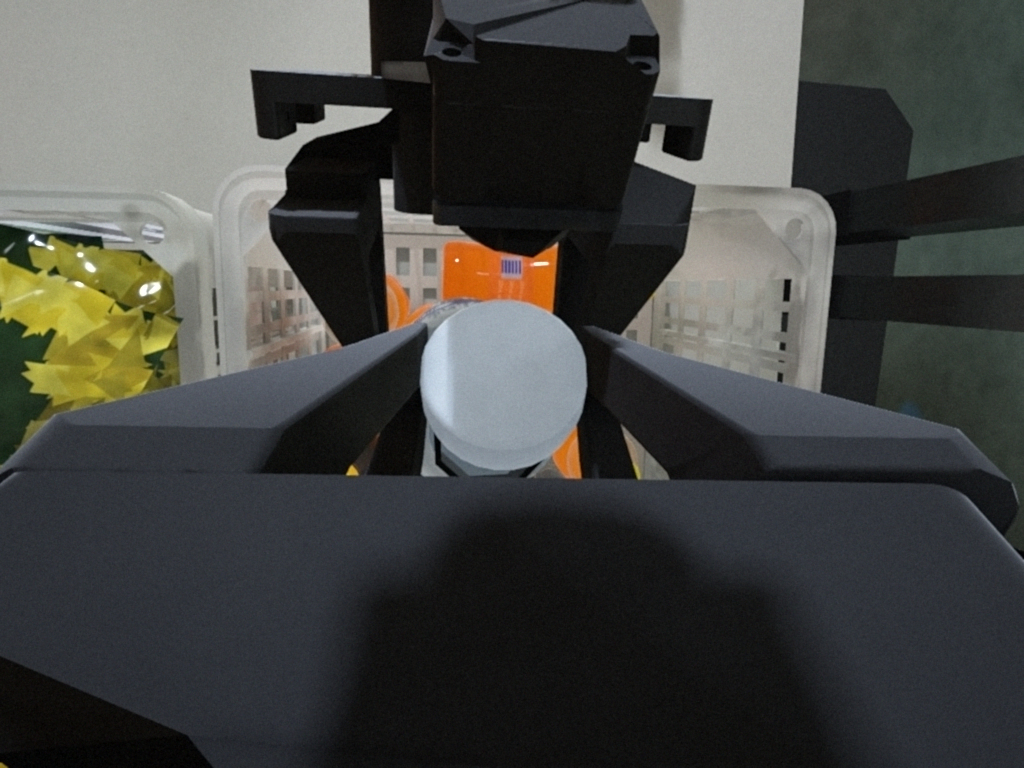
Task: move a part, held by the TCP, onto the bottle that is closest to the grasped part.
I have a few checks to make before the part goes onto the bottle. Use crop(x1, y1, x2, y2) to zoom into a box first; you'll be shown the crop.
crop(310, 220, 640, 550)
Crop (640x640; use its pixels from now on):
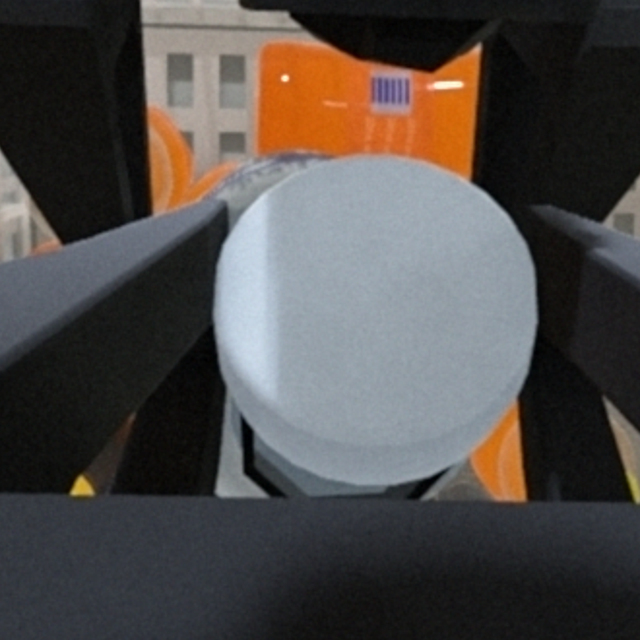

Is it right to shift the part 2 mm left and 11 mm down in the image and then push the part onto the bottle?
No. Swing the part's back end 4° right and 34° down in the image, pivoting on its leading end. Then make that move, and push it straight on.

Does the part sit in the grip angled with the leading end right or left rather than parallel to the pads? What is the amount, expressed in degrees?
0°
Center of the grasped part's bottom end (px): (373,341)
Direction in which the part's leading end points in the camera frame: [-0.04, 0.43, 0.90]
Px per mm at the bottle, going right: 9.2
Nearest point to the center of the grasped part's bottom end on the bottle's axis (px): (357,449)
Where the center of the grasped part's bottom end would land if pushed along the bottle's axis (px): (363,324)
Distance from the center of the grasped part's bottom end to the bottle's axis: 11 mm
